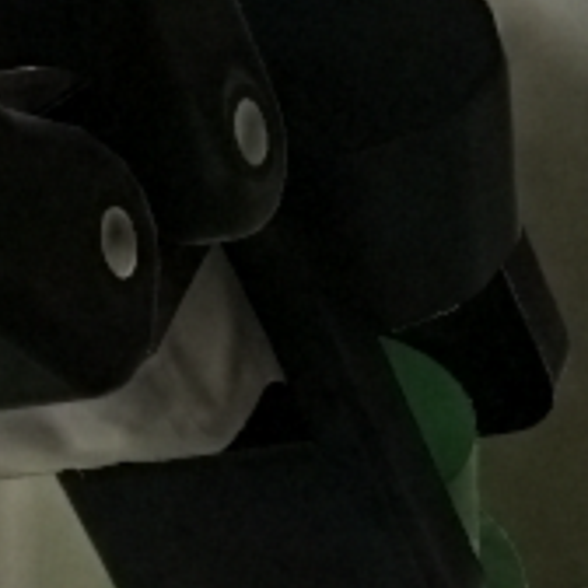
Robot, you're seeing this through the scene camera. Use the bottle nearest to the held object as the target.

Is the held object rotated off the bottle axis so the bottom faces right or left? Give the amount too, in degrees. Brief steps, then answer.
Bottom at (344, 236)
10 mm back along its center line: (329, 110)
If it were straight, that would be at (346, 111)
The difference has a component of 16.8 px left
At about 16.17 px/mm, that's 16.8 / 16.17 = 1.0 mm
Its upper end leans asin(1.0 / 10) = 6° that way, so its bottom points right
Answer: 6 degrees right
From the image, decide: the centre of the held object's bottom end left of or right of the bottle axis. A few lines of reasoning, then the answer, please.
Bottom at (344, 236), bottle at (323, 422)
Gap along the axis ≈ 14.6 mm
Pushed straight on, it lands at (341, 410)
Its miss has a component of 18.3 px right
Scale that way ≈ 15.38 px/mm
Offset = 18.3 / 15.38 = 1.2 mm
Answer: Right
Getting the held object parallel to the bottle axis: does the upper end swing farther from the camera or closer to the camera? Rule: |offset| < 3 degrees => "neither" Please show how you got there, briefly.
If it were straight, the held object would be seen about 52° from end-on
It's seen about 53° from end-on
Its upper end leans 53 - 52 = 1° farther from the camera, so its bottom points closer to the camera
Answer: neither
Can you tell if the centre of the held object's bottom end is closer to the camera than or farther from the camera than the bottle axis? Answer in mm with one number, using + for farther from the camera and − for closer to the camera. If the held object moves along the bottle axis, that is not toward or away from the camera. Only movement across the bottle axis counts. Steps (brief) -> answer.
Bottom at (344, 236), bottle at (323, 422)
Gap along the axis ≈ 14.6 mm
Pushed straight on, it lands at (341, 410)
Its miss has a component of 13.0 px farther from the camera
Scale that way ≈ 9.9 px/mm
Offset = 13.0 / 9.9 = 1.3 mm
Answer: 1.3
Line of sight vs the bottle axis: 49 degrees
